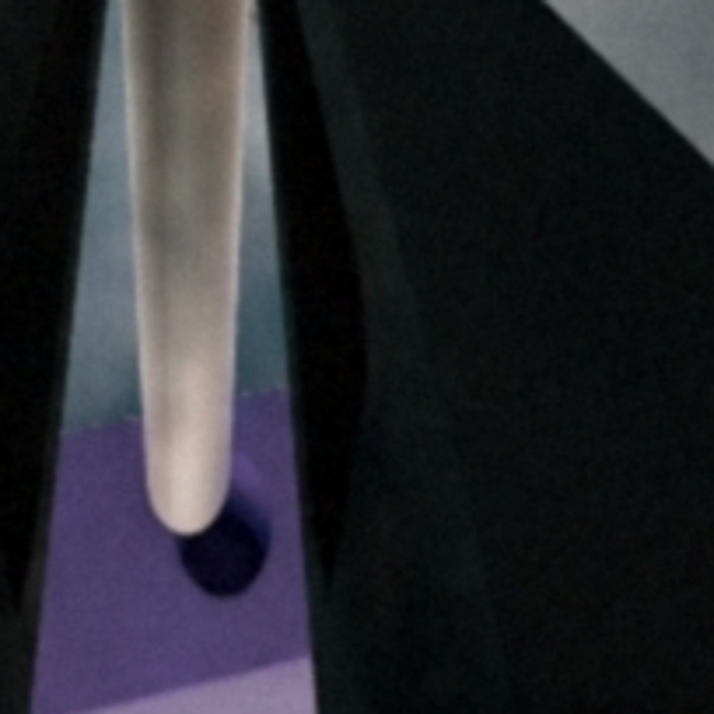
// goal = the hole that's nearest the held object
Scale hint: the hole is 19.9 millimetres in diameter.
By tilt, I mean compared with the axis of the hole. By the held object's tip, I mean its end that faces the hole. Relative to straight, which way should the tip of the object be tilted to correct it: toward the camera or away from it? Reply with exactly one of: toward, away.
toward

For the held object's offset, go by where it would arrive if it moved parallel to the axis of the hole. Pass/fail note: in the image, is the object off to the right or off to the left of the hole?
Off to the left

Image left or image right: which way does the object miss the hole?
Image left

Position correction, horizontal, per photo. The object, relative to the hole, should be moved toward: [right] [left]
Right

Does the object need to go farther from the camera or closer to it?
Farther from the camera, by 2.8 mm.

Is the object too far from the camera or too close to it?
Too close to the camera, by 2.8 mm.
